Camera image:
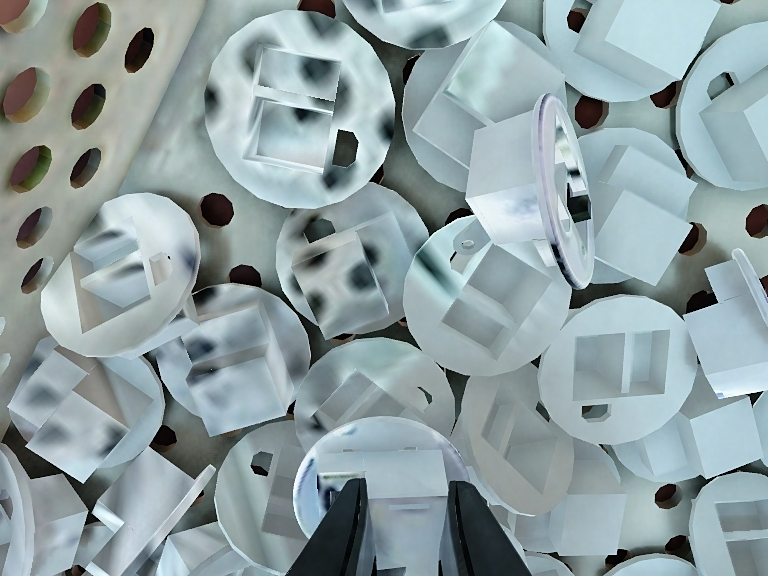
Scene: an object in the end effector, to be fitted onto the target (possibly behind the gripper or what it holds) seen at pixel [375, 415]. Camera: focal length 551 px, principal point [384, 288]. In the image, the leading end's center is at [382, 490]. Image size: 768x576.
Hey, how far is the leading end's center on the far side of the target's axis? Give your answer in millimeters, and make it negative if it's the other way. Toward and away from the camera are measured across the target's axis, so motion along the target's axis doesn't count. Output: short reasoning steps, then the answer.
Leading end at [382, 490], target at [375, 415]
Gap along the axis ≈ 10.8 mm
Pushed straight on, it lands at [379, 458]
Its miss has a component of 42.6 px away from the camera
Scale that way ≈ 4.26 px/mm
Offset = 42.6 / 4.26 = 10.0 mm
Answer: 10.0
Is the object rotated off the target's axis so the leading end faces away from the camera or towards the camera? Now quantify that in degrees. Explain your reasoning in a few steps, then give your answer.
Leading end at [382, 490]
20 mm back along its center line: [386, 569]
If it were straight, that would be at [389, 569]
The difference has a component of 0.2 px away from the camera
At about 5.23 px/mm, that's 0.2 / 5.23 = 0.0 mm
Its back end leans asin(0.0 / 20) = 0° that way
Answer: 0 degrees
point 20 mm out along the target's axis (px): [380, 473]
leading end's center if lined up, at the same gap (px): [378, 444]
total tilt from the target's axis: 2 degrees
